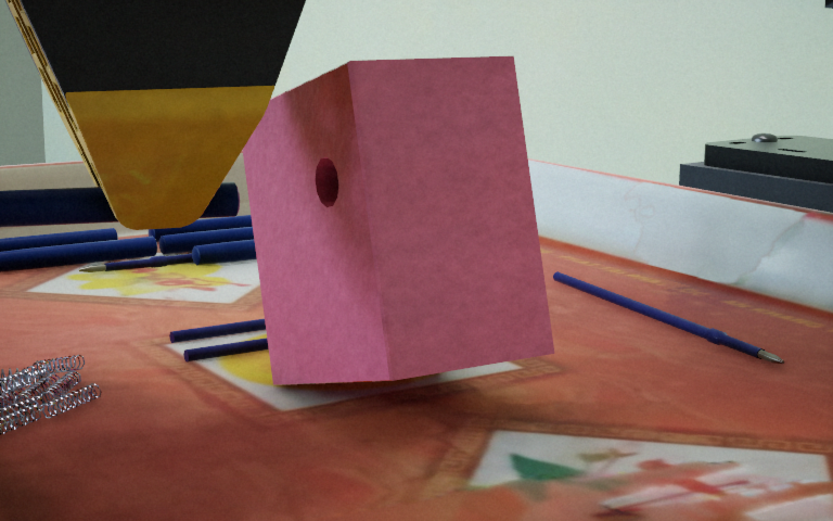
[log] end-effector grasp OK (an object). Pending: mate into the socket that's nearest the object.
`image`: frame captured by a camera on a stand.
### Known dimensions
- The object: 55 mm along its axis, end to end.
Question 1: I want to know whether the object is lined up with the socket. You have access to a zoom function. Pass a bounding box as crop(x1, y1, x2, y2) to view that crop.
crop(200, 110, 400, 310)
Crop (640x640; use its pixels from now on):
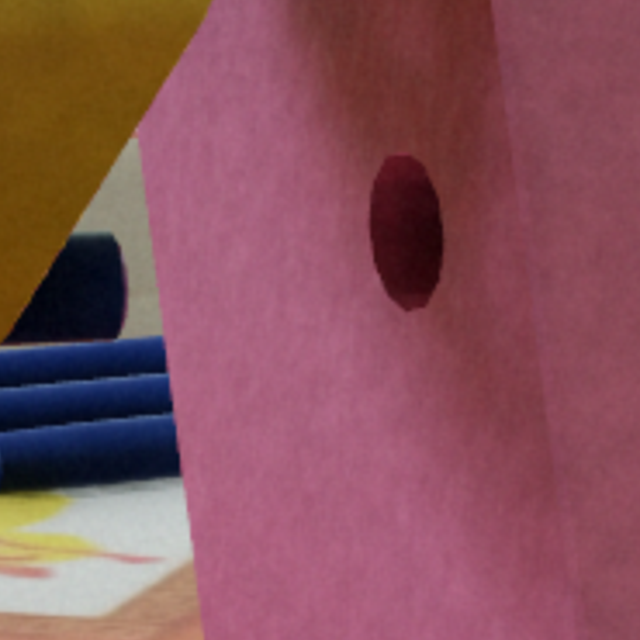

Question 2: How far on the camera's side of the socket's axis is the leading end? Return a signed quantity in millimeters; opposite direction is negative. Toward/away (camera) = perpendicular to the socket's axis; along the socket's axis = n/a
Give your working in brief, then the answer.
Leading end at (119, 285), socket at (405, 231)
Gap along the axis ≈ 21.5 mm
Pushed straight in, it lands at (424, 259)
Its miss has a component of 16.3 px closer to the camera
Scale that way ≈ 7.08 px/mm
Offset = 16.3 / 7.08 = 2.3 mm
=> 2.3

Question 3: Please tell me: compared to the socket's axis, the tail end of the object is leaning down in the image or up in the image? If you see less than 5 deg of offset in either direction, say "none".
none

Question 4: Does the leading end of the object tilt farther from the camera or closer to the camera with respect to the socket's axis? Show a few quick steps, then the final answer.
If it were straight, the object would be seen about 66° from end-on
It's seen about 78° from end-on
Its tail end leans 78 - 66 = 12° farther from the camera, so its leading end points closer to the camera
=> Closer

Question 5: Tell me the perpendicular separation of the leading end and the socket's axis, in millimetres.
3.0 mm
